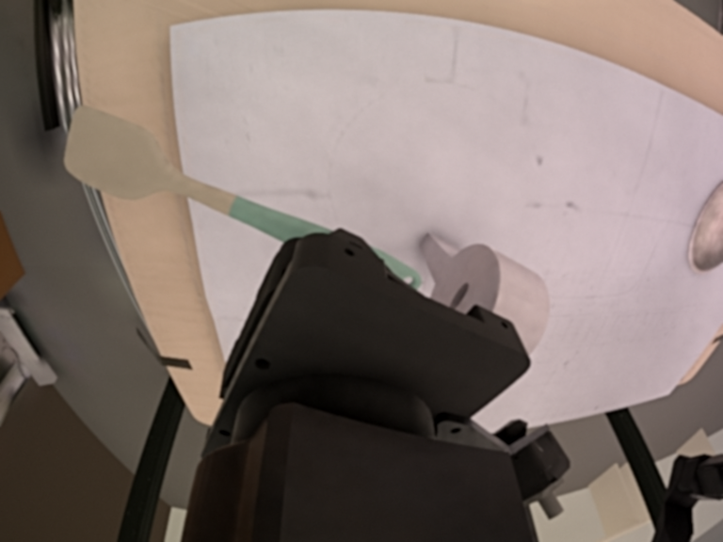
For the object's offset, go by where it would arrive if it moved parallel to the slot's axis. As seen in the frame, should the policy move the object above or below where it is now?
Above
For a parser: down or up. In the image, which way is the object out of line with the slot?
down
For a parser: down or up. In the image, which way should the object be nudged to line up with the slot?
up
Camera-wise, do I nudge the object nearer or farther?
farther
